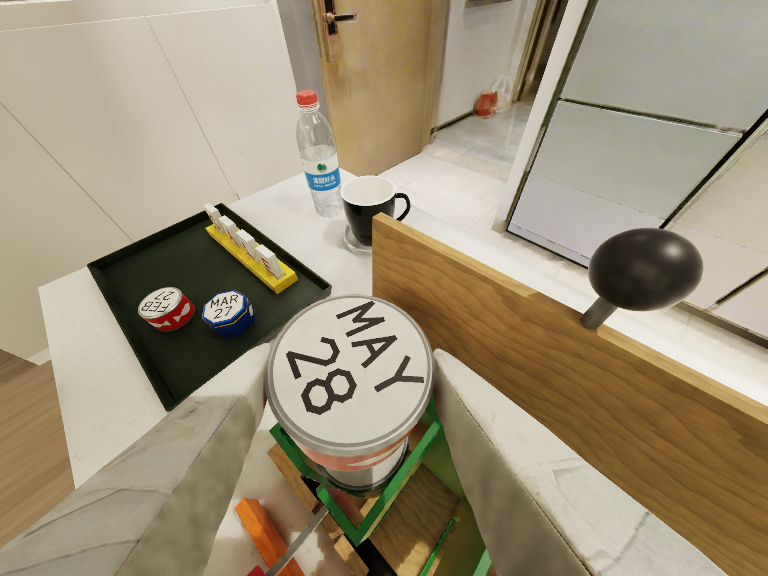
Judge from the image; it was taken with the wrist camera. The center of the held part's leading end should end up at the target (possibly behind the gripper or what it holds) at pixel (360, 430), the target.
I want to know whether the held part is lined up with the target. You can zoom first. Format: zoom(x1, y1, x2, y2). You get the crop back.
zoom(180, 270, 440, 530)
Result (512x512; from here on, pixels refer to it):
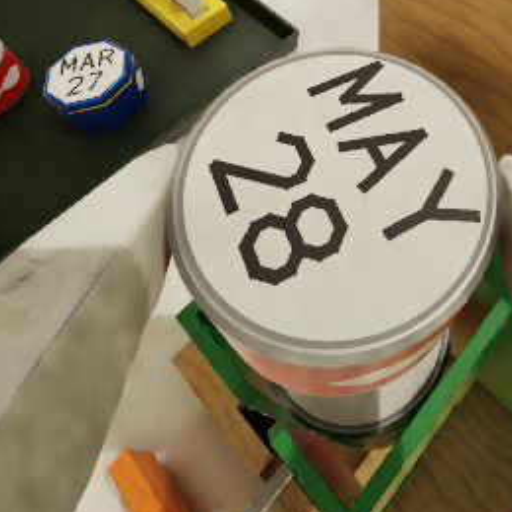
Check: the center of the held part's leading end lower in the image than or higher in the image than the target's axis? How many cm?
Higher, 0.37 cm
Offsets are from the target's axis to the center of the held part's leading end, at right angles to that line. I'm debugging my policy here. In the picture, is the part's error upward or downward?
Upward
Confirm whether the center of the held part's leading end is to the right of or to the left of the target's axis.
Right
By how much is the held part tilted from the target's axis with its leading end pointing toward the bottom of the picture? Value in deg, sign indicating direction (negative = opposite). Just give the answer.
-0.2
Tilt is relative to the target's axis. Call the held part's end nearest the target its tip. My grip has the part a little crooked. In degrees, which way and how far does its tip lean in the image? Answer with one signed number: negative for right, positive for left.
6.4°
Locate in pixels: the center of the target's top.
(355, 316)
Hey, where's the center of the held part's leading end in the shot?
(341, 246)
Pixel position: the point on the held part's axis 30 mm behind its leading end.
(340, 187)
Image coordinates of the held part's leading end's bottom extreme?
(330, 397)
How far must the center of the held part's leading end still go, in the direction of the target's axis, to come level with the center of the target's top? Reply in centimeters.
Hard to tell when looking along the axis: probably 4.30 to 6.10 cm. A look from the side would settle it.
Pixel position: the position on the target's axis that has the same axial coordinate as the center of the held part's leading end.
(334, 264)
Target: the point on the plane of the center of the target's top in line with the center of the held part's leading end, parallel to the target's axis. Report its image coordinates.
(360, 302)
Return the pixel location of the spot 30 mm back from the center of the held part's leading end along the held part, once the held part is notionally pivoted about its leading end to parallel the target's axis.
(320, 187)
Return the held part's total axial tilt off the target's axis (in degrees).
6.4°
